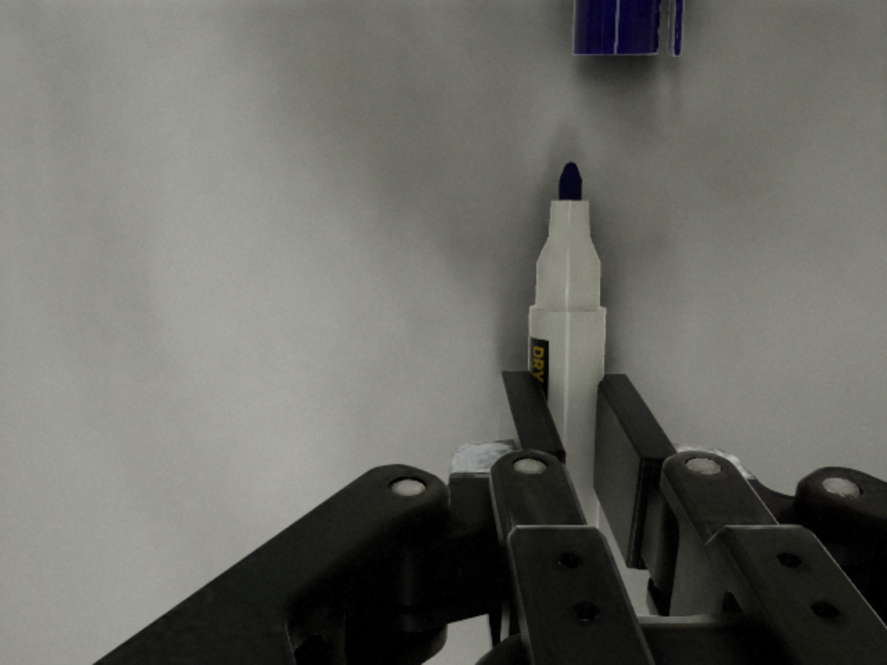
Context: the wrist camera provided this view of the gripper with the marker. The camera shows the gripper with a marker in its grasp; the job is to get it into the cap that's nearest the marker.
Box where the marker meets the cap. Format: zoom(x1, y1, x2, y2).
zoom(340, 0, 680, 340)
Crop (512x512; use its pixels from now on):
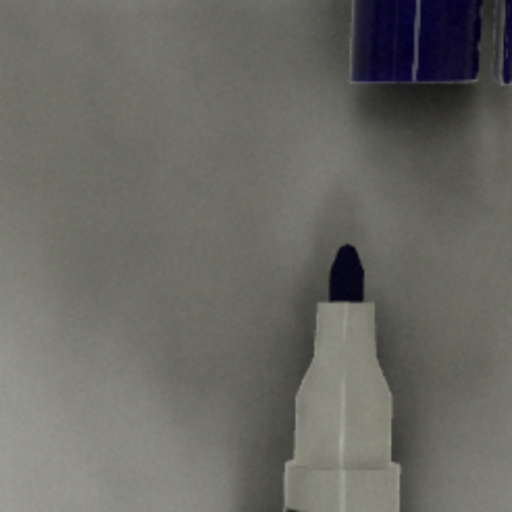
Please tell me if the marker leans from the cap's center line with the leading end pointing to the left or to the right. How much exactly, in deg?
Left, 1°
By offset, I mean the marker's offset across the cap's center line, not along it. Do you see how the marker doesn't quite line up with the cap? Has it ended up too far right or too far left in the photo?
It's ended up too far left.
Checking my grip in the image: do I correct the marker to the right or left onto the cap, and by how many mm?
Right, 7.3 mm
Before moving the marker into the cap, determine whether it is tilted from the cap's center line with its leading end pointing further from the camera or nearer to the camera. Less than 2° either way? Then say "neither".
Further
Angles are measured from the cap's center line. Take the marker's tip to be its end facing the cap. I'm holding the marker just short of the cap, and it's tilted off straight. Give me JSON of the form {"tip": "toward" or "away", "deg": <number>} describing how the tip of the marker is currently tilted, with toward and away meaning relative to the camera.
{"tip": "away", "deg": 10}
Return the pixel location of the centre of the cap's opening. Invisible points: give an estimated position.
(412, 82)
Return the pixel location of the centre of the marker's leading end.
(347, 243)
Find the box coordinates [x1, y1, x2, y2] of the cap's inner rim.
[359, 82, 467, 83]
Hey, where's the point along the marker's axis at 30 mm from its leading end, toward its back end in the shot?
(341, 475)
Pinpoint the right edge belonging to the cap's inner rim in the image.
(467, 82)
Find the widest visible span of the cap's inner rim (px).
108 px
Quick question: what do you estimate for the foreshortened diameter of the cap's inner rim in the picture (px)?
1 px
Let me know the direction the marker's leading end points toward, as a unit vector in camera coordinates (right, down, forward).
[0.00, -0.99, -0.15]
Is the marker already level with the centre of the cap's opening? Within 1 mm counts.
No
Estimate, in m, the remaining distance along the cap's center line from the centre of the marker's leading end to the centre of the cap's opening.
0.0195 m
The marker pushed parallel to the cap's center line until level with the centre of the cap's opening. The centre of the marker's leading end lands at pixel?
(353, 83)
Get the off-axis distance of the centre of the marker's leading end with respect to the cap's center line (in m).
0.0076 m
